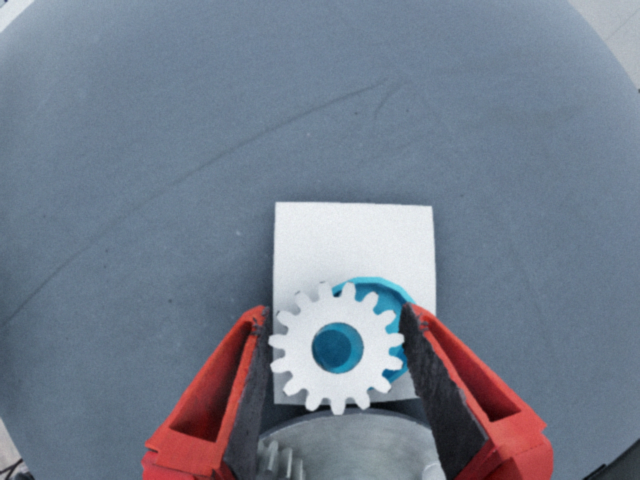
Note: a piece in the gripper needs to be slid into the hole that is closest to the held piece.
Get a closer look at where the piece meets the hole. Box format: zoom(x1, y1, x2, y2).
zoom(190, 200, 470, 480)
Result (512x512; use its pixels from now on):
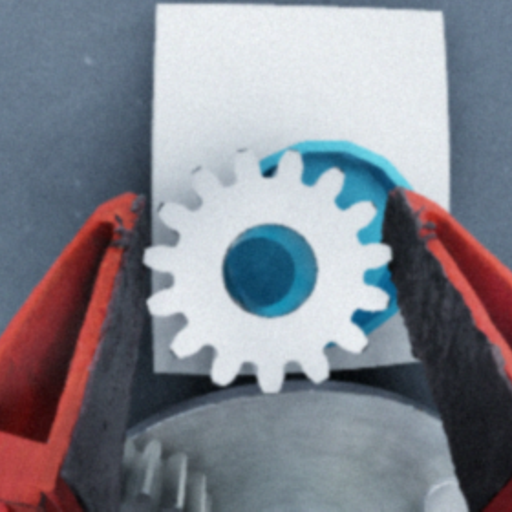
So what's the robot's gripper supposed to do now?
Swing the piece's back end 14° down in the image, pivoting on its leading end. Move the piece 1.59 cm right and 0.33 cm up in the image. Then push it straight in.
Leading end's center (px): x=259, y=272
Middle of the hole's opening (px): x=324, y=247
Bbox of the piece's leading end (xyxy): [158, 176, 356, 370]
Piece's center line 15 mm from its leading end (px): x=264, y=271
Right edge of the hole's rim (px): x=416, y=241
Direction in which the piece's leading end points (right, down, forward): [-0.03, 0.38, 0.92]
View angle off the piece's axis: 4°
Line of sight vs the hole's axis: 16°
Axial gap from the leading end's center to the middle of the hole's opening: 0.95 cm
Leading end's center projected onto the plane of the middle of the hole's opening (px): x=255, y=263
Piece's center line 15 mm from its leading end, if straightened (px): x=265, y=290
